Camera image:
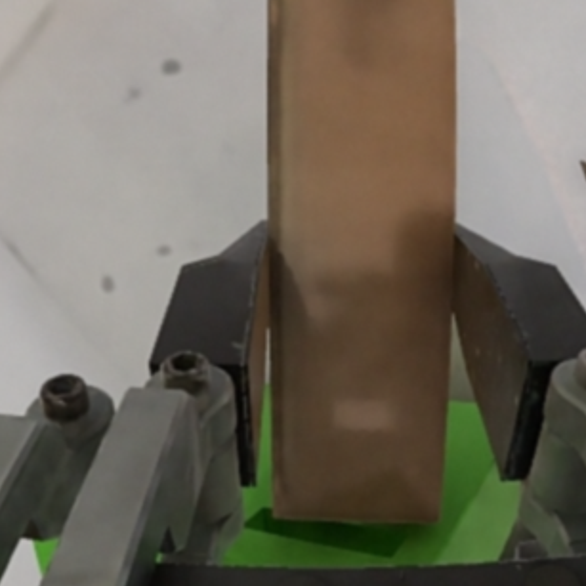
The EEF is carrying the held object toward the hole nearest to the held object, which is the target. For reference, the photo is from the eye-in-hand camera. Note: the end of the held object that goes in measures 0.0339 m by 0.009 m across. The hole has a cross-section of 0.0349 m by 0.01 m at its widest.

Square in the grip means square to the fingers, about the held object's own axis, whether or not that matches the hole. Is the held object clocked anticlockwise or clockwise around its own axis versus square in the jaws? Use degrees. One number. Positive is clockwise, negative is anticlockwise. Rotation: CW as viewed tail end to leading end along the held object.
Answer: 2
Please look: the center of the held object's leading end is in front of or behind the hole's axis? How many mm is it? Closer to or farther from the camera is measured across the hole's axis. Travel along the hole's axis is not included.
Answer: in front, 0.4 mm
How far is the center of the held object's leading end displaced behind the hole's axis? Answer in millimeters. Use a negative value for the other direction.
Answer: -0.4
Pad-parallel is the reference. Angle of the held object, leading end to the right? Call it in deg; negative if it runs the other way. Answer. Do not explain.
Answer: 0
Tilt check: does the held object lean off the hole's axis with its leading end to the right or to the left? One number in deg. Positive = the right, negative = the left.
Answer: -4
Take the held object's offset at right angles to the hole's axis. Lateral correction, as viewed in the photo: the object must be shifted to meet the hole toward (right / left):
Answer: Left
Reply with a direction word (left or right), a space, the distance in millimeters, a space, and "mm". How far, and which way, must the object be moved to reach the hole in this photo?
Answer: left 7.2 mm
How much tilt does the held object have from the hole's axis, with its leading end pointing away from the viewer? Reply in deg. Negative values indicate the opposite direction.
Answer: -1
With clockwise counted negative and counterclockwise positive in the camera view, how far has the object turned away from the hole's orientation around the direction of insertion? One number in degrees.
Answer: +26°
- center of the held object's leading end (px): [356, 515]
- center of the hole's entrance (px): [322, 531]
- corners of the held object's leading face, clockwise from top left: [276, 504], [434, 504], [440, 524], [272, 524]
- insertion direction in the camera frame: [0.06, 0.98, 0.20]
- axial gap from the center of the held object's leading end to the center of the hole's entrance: 3.7 mm
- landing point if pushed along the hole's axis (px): [356, 530]
